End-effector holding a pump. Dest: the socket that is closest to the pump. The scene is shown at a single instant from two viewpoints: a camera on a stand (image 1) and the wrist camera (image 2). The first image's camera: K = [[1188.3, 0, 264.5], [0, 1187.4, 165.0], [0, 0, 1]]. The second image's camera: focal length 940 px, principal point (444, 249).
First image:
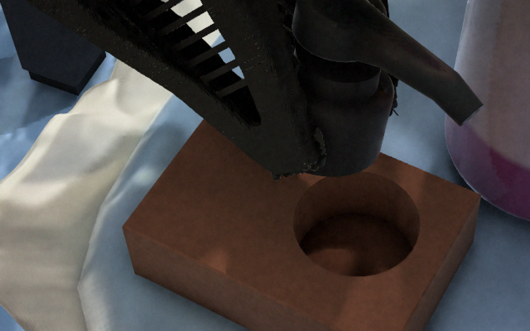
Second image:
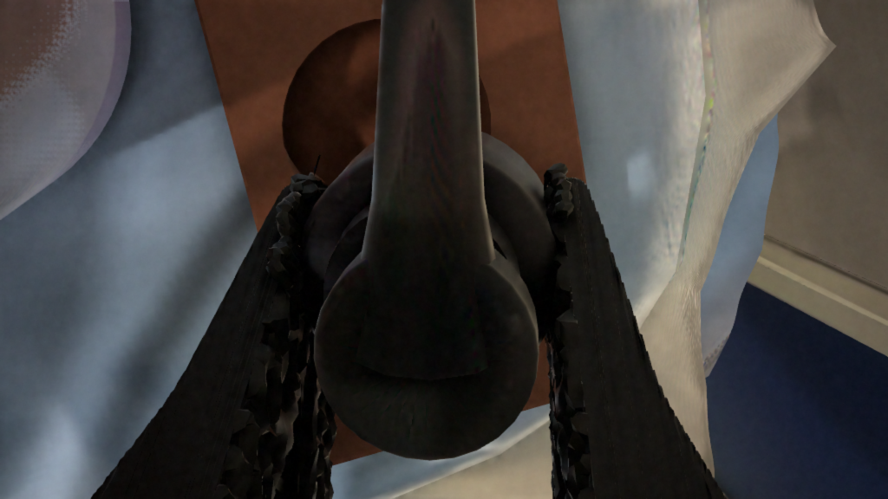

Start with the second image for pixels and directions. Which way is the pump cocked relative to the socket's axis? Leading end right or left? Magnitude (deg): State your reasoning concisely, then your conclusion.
Leading end at (439, 242)
30 mm back along its center line: (416, 315)
If it were straight, that would be at (500, 316)
The difference has a component of 82.2 px left
At about 9.86 px/mm, that's 82.2 / 9.86 = 8.3 mm
Its rear end leans asin(8.3 / 30) = 16° that way, so its leading end points right
Final answer: right, 16°
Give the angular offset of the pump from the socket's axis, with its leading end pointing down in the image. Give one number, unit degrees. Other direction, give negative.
1
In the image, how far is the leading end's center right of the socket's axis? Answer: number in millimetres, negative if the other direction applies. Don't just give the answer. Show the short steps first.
Leading end at (439, 242), socket at (388, 128)
Gap along the axis ≈ 31.0 mm
Pushed straight in, it lands at (400, 194)
Its miss has a component of 11.1 px right
Scale that way ≈ 6.22 px/mm
Offset = 11.1 / 6.22 = 1.8 mm
Final answer: 1.8
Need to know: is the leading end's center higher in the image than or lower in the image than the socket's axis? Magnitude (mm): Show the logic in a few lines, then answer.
Leading end at (439, 242), socket at (388, 128)
Gap along the axis ≈ 31.0 mm
Pushed straight in, it lands at (400, 194)
Its miss has a component of 66.6 px down in the image
Scale that way ≈ 6.21 px/mm
Offset = 66.6 / 6.21 = 10.7 mm
Final answer: lower, 10.7 mm
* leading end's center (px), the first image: (319, 134)
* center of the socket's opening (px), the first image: (356, 222)
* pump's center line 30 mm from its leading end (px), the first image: (342, 37)
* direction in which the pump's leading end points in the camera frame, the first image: [-0.14, 0.73, 0.67]
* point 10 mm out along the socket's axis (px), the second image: (399, 137)
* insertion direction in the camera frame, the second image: [-0.21, -0.26, 0.94]
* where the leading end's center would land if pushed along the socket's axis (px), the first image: (321, 204)
